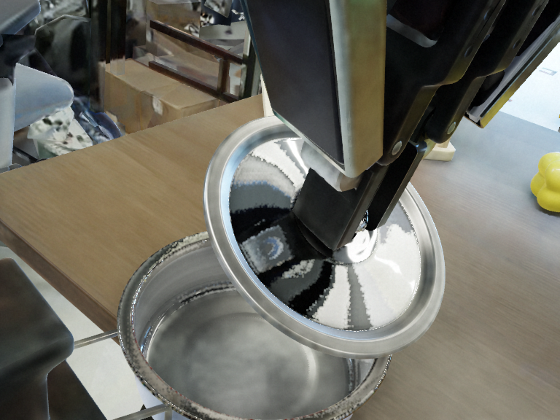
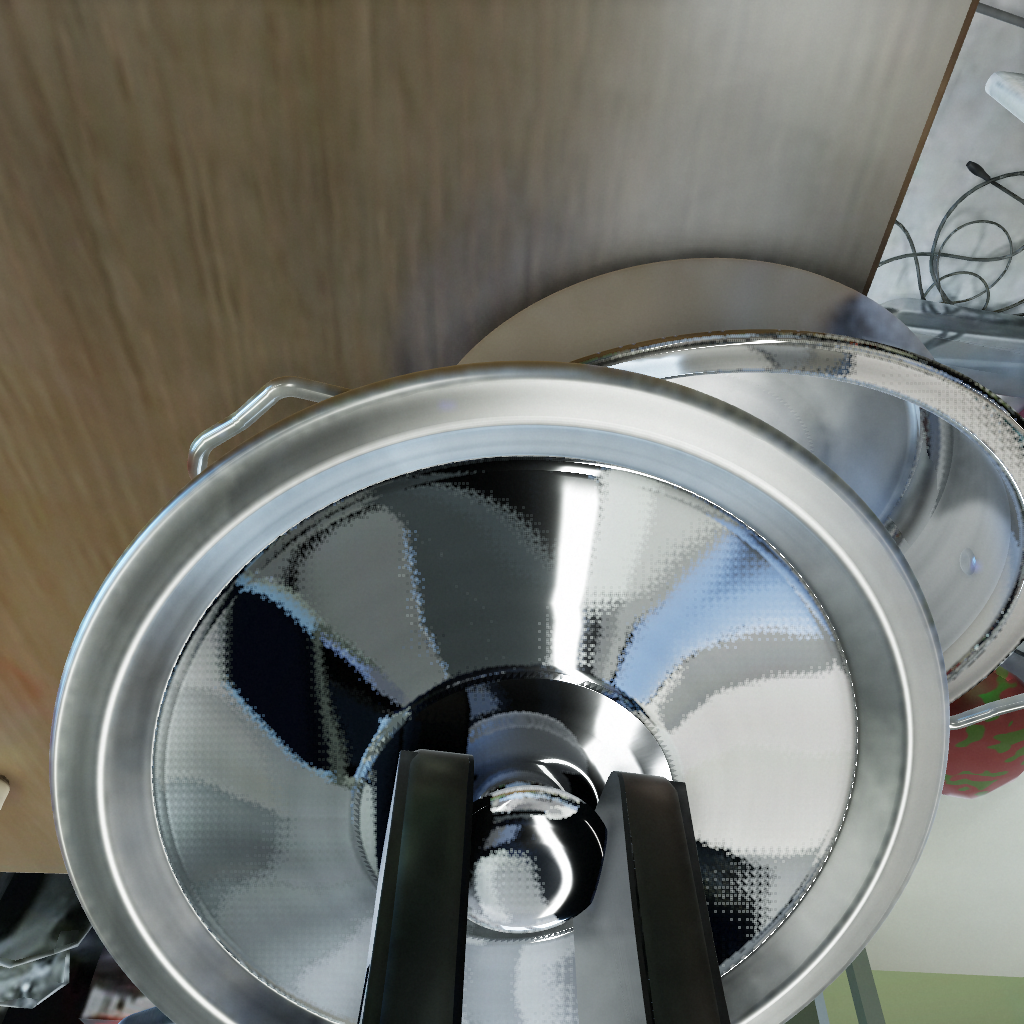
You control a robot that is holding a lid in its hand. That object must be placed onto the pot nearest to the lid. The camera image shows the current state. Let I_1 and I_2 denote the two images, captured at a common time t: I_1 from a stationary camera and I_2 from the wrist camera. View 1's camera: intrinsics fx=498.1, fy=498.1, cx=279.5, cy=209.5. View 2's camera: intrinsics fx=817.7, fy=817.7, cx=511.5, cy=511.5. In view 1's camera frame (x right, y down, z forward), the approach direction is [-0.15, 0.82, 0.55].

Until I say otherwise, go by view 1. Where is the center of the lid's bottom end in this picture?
[330, 225]
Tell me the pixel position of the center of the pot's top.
[259, 307]
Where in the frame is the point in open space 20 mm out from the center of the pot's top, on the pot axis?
[267, 266]
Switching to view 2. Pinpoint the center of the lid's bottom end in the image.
[516, 791]
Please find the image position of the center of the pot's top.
[692, 627]
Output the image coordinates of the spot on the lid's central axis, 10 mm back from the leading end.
[524, 855]
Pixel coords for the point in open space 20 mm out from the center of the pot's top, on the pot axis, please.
[714, 752]
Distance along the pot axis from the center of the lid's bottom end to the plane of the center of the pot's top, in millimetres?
29.8 mm
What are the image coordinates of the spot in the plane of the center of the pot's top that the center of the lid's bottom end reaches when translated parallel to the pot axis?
[518, 589]
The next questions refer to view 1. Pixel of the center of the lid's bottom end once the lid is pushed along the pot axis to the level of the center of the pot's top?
[315, 285]
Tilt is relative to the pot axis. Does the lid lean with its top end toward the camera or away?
toward
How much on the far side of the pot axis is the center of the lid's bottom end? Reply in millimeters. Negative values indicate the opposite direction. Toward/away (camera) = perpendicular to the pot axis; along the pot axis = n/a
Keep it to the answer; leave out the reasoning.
19.2
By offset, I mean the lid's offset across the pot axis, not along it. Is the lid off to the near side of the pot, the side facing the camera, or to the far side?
far
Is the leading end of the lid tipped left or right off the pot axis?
left
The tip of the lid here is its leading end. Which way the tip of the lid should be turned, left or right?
It should be turned to the right.
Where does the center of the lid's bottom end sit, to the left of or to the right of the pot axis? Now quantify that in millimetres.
18.9 mm right
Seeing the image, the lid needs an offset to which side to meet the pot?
The left
